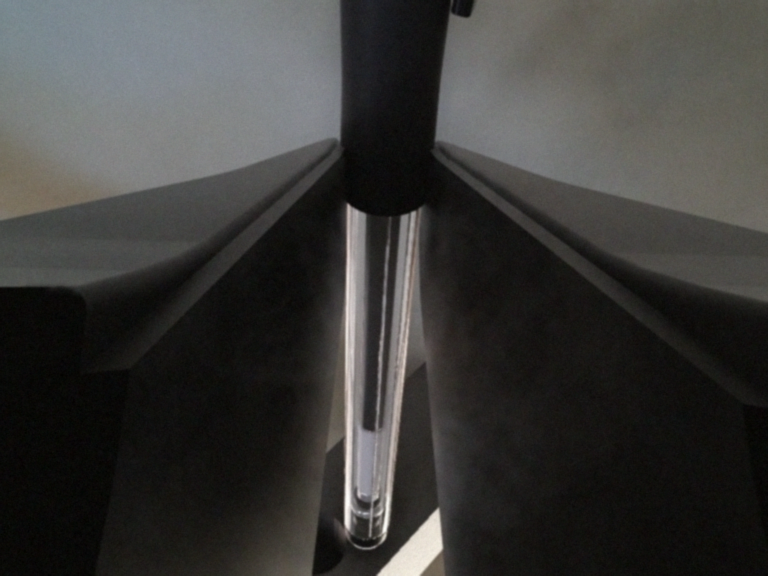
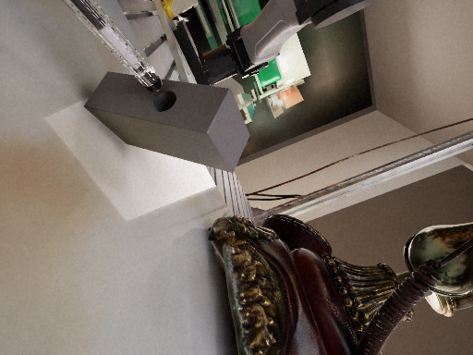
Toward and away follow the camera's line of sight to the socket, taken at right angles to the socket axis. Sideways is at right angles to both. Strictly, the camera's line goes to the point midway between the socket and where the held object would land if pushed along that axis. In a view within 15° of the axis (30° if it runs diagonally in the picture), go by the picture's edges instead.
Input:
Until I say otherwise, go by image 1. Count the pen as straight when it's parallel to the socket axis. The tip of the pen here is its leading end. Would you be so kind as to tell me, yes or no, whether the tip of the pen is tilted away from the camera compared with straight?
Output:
No

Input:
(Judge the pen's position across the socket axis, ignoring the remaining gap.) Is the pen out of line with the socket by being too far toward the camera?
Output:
No

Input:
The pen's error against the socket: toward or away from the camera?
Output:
Away

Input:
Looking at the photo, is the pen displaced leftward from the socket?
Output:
No
